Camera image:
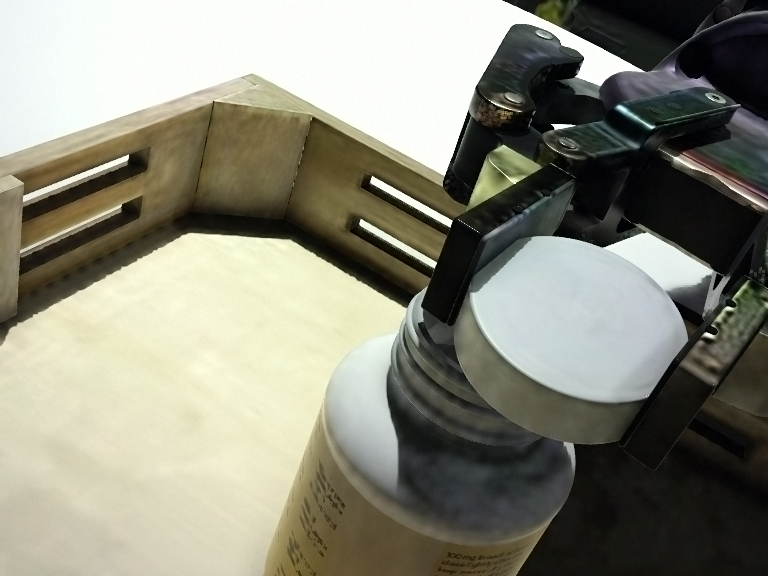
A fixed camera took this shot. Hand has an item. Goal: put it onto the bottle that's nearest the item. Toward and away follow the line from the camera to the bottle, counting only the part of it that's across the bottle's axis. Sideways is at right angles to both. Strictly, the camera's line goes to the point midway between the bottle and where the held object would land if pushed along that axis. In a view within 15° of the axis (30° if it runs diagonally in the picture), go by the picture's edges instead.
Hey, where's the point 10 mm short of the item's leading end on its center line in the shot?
(576, 317)

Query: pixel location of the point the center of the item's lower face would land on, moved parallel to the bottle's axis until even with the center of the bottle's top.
(546, 376)

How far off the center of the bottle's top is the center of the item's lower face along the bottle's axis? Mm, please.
5.9 mm

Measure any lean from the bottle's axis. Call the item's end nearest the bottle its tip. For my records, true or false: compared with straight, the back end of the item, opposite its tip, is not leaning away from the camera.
True

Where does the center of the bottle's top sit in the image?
(497, 333)

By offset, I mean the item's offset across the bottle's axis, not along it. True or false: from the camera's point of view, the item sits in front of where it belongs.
True

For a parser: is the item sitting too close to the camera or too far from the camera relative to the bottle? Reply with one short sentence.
It is too close to the camera.

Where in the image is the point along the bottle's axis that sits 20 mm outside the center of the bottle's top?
(537, 252)

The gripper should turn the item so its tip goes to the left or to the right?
So the tip goes to the left.

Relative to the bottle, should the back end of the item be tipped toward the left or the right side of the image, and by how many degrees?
Toward the right side, 3 degrees

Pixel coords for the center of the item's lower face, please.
(558, 353)
